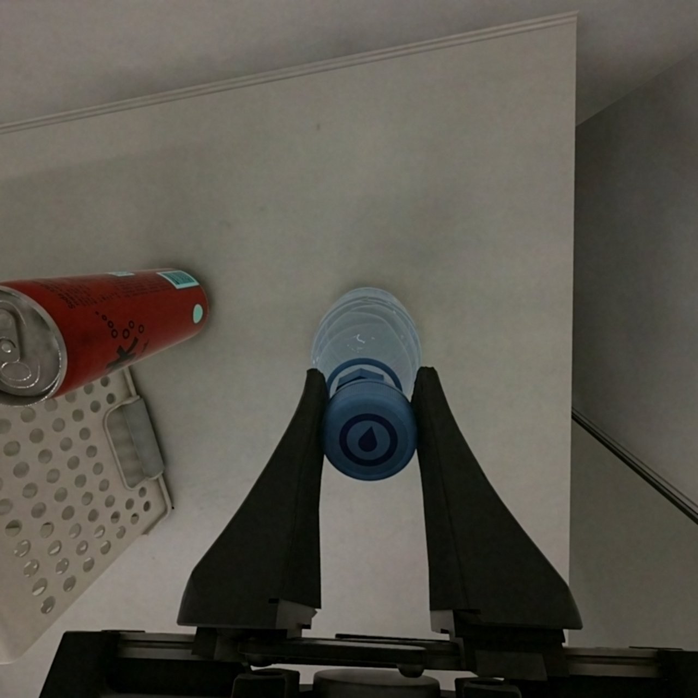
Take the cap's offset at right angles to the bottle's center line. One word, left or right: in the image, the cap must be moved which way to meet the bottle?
left

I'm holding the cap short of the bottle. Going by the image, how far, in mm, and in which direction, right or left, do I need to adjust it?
3 mm, left

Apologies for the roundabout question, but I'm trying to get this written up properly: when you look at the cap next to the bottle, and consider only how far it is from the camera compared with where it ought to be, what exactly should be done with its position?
Move it farther from the camera

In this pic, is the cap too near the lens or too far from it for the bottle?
Too near
